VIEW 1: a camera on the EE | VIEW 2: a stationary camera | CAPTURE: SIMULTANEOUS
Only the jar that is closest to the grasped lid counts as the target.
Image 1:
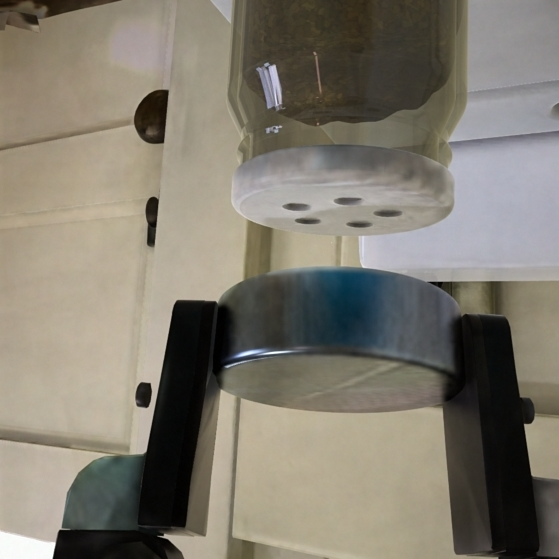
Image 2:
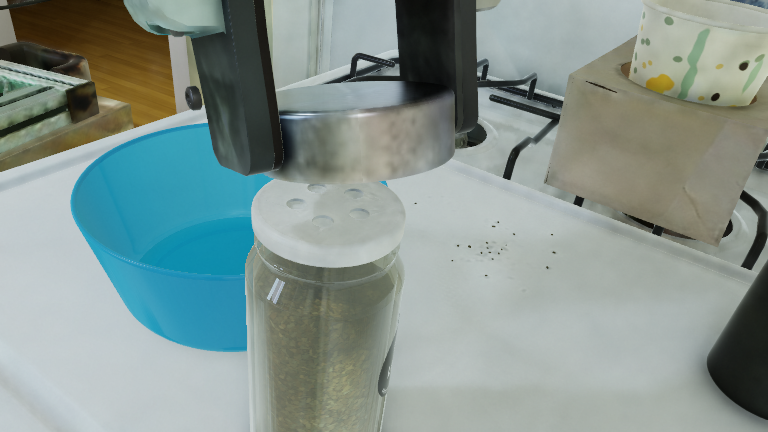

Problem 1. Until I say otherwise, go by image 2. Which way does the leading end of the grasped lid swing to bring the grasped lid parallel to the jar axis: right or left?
Left

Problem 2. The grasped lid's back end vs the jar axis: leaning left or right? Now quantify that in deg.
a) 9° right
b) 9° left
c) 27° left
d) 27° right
b

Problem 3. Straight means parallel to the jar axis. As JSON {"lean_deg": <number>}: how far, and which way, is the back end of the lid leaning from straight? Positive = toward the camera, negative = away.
{"lean_deg": -13}

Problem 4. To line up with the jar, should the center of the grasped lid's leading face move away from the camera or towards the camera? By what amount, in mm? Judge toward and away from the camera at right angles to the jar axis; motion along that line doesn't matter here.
Away, 7.1 mm
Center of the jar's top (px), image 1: x=340, y=213
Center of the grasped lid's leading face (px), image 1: x=336, y=314
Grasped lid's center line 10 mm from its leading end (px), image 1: x=335, y=366
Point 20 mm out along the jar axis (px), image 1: x=336, y=327
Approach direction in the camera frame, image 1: [0.05, -0.99, 0.14]
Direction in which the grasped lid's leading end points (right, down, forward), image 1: [0.06, -0.92, 0.40]
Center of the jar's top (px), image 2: x=330, y=203
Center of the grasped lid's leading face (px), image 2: x=355, y=156
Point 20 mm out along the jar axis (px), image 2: x=334, y=130
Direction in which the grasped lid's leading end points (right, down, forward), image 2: [0.05, 0.94, 0.34]
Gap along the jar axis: 17.1 mm
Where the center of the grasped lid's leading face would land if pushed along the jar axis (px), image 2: x=350, y=220
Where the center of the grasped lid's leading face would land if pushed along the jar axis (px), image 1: x=339, y=225
